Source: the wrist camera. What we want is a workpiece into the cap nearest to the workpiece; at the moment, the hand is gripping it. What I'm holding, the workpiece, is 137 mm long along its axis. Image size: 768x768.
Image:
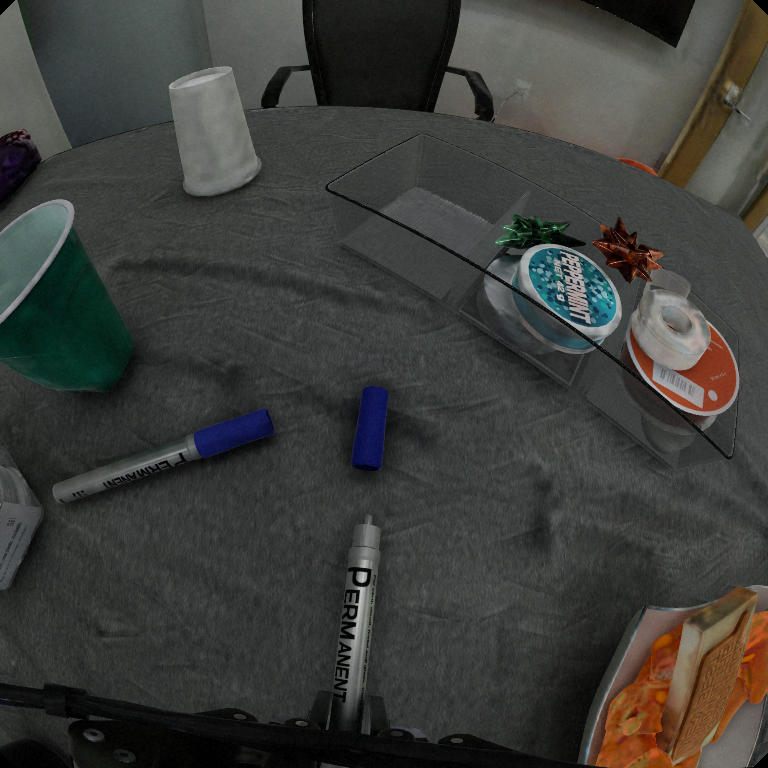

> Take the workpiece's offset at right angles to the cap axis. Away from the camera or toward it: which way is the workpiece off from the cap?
toward
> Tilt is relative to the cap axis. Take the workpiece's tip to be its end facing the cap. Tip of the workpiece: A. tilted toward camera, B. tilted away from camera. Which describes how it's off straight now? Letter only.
B
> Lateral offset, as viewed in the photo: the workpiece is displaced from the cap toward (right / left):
Right
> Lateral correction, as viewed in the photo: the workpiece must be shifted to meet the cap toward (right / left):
Left
